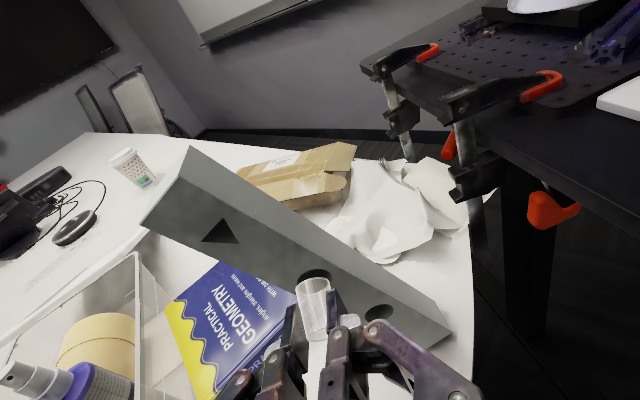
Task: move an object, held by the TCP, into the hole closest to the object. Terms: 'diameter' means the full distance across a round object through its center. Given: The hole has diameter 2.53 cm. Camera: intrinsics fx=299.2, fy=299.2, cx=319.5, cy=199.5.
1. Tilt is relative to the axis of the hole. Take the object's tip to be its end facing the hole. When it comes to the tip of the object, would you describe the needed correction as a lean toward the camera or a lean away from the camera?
Away
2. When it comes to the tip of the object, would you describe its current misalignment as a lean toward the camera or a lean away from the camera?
Toward
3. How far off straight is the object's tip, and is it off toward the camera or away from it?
12°, toward the camera
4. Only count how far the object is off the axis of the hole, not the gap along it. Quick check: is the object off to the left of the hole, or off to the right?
It's off to the left.
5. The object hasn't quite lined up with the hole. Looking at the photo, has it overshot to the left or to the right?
It has overshot to the left.
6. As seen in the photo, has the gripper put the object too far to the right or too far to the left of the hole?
It has put it too far to the left.
